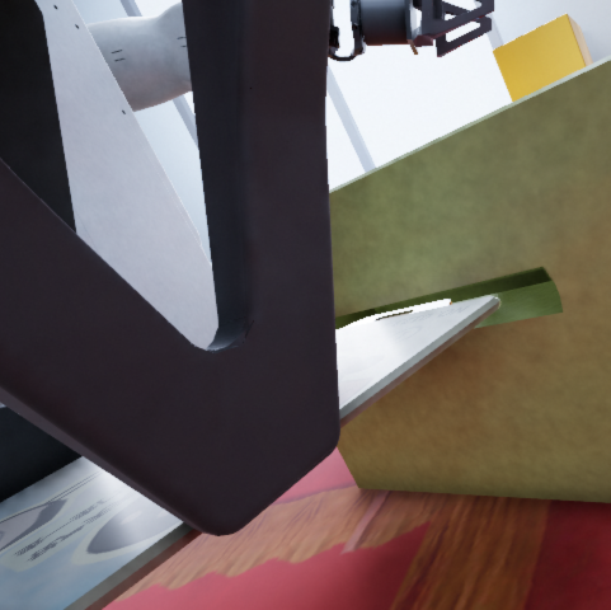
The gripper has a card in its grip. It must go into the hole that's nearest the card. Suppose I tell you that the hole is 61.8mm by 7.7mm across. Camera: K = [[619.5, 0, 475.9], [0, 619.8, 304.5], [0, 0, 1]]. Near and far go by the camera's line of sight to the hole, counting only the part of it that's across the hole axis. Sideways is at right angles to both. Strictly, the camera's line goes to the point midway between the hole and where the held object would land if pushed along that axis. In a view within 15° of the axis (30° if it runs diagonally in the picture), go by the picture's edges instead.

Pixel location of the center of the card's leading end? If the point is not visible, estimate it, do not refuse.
(406,309)

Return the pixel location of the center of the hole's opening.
(416,318)

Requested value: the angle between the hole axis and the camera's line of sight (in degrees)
49

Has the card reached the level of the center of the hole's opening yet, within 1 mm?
Yes

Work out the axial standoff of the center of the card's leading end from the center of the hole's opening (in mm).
0.3

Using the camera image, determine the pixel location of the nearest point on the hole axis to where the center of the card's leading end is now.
(415,319)

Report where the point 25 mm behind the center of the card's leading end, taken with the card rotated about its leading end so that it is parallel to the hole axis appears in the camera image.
(302,380)

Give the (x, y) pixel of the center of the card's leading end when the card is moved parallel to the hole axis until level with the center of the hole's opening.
(407,308)

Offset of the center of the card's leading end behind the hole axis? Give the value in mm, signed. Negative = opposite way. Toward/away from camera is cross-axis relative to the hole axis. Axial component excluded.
0.4

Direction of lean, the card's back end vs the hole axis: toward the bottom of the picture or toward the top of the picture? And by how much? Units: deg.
2° up

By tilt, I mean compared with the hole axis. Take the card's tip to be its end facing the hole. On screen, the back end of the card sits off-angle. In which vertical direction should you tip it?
Down

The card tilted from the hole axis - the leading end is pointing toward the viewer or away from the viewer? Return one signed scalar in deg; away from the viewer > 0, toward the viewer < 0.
1

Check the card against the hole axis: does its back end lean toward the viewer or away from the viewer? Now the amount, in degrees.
1° toward

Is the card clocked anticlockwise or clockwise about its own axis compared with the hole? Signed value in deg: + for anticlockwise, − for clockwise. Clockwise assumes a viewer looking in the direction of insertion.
0

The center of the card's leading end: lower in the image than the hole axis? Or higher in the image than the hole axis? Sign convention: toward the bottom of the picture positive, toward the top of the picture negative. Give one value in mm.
-2.4

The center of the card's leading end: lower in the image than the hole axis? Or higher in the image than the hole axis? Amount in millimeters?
2.4 mm higher
